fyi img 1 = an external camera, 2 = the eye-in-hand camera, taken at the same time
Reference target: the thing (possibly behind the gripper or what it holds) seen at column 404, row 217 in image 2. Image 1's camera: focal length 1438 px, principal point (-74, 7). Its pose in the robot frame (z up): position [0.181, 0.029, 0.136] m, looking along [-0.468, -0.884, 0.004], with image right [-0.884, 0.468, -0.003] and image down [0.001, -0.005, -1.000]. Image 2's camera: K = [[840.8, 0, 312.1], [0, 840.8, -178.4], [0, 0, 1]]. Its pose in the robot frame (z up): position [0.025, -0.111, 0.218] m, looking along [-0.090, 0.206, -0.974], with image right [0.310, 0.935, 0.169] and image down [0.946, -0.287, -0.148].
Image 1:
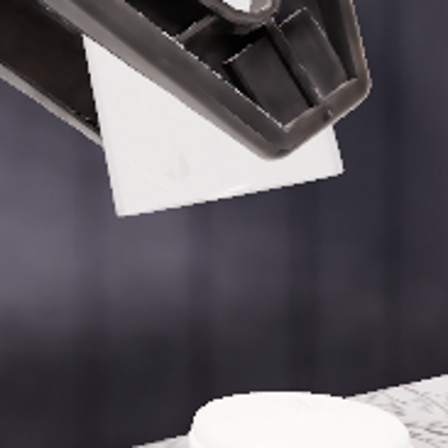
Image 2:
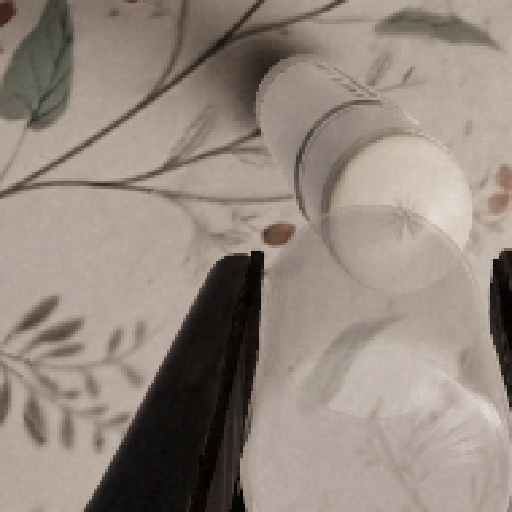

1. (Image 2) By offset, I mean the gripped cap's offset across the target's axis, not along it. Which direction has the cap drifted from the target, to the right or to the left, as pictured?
It has drifted to the left.
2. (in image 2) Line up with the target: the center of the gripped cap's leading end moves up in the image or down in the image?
Up
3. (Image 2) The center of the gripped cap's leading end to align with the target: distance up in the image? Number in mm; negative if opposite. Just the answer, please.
3.9
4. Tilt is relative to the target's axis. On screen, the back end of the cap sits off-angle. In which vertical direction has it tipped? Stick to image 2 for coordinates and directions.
Down
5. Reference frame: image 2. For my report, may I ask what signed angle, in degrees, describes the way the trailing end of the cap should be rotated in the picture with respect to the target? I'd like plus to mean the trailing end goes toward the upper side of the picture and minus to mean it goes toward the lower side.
+9°
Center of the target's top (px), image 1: (299, 403)
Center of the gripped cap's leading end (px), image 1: (229, 194)
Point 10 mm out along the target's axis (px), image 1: (298, 311)
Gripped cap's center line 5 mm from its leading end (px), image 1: (219, 152)
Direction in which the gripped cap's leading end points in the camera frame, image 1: [0.18, 0.97, -0.18]
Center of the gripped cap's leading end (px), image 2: (371, 313)
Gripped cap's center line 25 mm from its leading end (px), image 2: (380, 478)
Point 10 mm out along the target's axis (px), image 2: (424, 240)
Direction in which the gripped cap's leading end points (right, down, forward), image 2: [0.04, 0.00, 1.00]
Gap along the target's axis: 21.4 mm
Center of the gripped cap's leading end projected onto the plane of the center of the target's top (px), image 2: (336, 250)
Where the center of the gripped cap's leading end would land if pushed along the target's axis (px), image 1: (230, 381)
